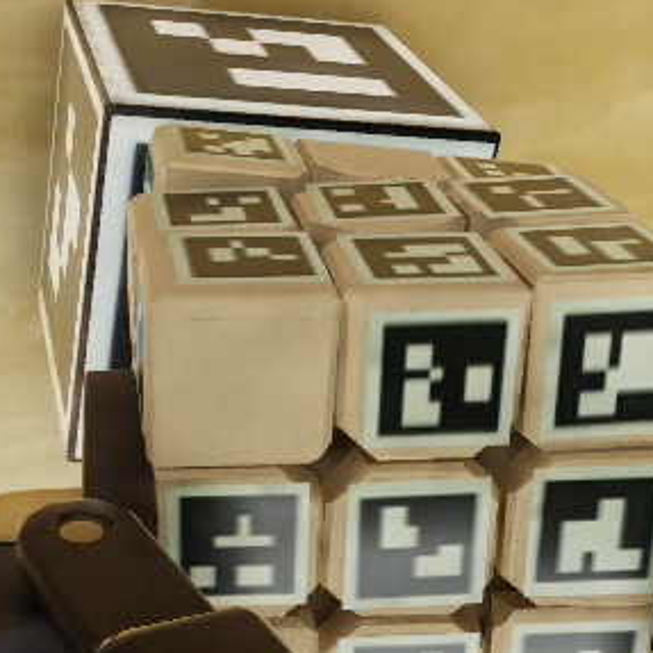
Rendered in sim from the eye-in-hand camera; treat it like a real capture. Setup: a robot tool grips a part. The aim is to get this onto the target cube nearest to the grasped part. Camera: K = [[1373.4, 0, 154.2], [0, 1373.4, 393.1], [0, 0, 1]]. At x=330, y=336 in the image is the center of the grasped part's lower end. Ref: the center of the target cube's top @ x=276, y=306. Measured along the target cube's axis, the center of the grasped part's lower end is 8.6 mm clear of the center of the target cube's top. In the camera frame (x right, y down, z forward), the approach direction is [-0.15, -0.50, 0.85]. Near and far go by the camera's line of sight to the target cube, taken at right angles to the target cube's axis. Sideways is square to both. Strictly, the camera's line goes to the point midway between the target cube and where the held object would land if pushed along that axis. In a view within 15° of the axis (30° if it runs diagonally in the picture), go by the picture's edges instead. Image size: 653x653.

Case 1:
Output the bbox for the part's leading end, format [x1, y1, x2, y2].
[109, 118, 576, 527]
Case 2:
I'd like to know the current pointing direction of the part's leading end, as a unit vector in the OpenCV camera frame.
[-0.02, -0.42, 0.91]
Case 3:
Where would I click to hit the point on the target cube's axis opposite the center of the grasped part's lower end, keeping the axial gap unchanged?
x=290, y=333
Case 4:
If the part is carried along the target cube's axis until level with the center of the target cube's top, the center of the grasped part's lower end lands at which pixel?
x=315, y=309
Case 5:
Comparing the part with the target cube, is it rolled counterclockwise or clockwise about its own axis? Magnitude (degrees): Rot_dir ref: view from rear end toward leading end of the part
0°
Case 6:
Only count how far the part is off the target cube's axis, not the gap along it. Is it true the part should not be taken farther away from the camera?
Yes
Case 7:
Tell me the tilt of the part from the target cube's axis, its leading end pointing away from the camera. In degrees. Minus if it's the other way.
8
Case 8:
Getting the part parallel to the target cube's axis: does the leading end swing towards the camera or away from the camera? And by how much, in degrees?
Towards, 8°
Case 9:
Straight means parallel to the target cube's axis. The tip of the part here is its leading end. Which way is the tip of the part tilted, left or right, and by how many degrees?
Right, 4 degrees
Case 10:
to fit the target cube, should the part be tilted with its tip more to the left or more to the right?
left
